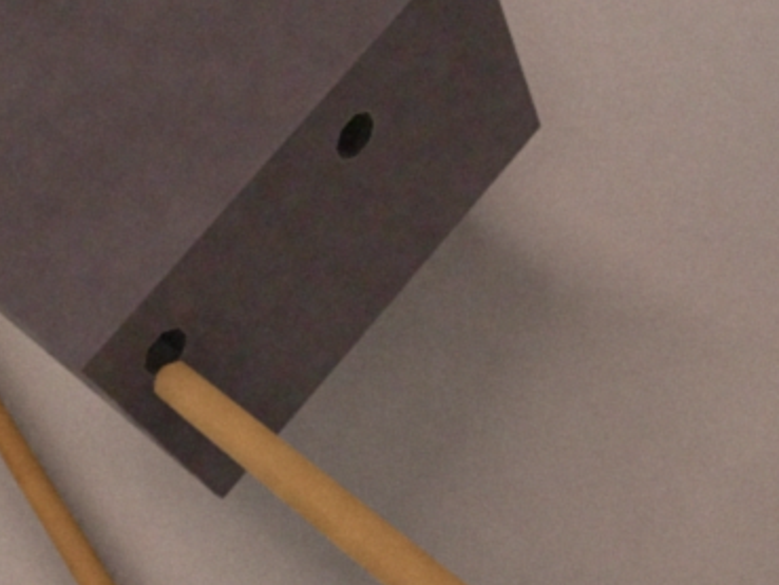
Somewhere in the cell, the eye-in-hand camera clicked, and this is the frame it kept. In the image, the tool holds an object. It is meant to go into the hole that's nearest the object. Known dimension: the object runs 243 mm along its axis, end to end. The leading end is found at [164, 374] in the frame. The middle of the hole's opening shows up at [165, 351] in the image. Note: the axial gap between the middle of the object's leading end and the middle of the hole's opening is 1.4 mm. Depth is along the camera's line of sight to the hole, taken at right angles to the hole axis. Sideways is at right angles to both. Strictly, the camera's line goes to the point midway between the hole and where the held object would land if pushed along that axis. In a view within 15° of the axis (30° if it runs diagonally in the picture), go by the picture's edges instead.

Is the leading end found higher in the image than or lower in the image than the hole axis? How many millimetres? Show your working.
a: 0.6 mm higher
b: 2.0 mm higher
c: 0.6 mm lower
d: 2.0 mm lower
Leading end at [164, 374], hole at [165, 351]
Gap along the axis ≈ 1.4 mm
Pushed straight in, it lands at [156, 367]
Its miss has a component of 18.2 px toward the bottom of the picture
Scale that way ≈ 9.04 px/mm
Offset = 18.2 / 9.04 = 2.0 mm
Answer: d

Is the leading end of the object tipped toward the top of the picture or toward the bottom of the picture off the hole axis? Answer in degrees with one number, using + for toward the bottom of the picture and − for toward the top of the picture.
0

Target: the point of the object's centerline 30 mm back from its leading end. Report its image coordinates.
[359, 532]

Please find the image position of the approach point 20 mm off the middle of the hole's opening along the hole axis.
[290, 450]

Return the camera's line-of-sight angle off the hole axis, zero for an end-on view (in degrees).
56 deg

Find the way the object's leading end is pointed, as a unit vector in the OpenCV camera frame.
[-0.72, -0.51, 0.47]

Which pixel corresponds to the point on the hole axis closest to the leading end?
[174, 358]

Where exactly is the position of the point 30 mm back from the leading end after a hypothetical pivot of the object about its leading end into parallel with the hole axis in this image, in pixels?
[357, 529]
